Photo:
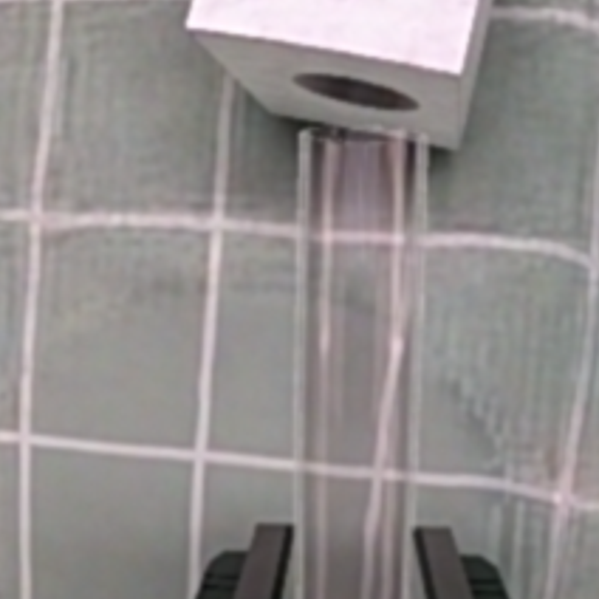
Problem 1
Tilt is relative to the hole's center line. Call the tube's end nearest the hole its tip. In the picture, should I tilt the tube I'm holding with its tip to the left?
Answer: No
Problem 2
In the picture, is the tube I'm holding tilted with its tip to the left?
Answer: Yes
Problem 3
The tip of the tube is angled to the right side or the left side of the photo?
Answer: It is angled to the left side.
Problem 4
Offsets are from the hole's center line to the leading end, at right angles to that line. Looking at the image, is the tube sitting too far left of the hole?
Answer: No
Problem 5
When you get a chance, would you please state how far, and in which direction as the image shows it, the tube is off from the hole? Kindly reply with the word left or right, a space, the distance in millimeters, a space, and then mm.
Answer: right 2.7 mm
